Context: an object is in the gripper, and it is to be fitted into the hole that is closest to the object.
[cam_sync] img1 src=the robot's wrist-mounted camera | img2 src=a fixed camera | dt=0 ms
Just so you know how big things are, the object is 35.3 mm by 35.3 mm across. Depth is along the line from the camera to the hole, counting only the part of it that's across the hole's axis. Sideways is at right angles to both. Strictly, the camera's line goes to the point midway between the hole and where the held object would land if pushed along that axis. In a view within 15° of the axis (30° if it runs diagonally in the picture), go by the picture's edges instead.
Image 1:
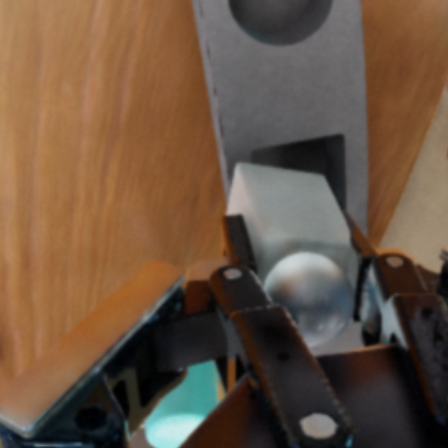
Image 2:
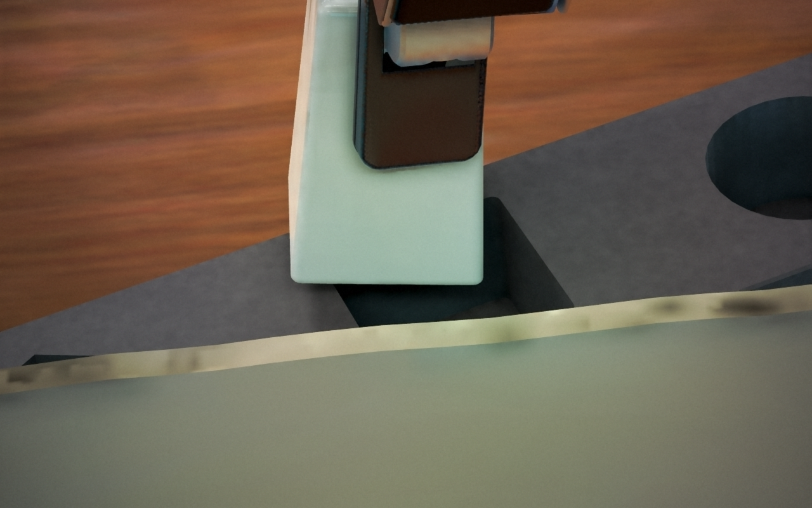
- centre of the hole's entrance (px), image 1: (301, 183)
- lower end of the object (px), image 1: (271, 210)
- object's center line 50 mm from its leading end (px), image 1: (296, 272)
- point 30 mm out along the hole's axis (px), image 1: (323, 225)
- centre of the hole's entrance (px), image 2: (444, 282)
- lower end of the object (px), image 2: (383, 231)
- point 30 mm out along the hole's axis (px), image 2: (428, 158)
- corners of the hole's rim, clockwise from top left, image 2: (316, 256), (496, 194), (577, 309), (389, 377)
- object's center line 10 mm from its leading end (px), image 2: (385, 187)
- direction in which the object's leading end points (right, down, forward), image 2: [-0.05, 0.81, 0.58]
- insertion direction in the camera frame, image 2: [0.10, 0.75, 0.65]
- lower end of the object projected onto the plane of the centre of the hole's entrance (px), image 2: (386, 251)
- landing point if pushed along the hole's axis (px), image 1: (269, 203)

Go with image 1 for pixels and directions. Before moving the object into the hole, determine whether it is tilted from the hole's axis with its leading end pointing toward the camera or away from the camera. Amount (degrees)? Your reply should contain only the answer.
away, 10°

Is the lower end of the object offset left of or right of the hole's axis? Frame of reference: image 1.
left

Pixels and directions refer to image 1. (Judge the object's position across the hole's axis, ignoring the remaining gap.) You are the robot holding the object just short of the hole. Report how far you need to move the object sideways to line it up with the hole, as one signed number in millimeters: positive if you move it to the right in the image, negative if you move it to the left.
+14.9 mm

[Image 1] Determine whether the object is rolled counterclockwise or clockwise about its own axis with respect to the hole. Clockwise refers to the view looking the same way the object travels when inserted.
clockwise

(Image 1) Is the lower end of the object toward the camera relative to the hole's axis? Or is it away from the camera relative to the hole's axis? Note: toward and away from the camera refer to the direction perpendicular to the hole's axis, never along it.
away

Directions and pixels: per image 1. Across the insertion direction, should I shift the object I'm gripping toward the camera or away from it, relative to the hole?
I should shift it toward the camera.
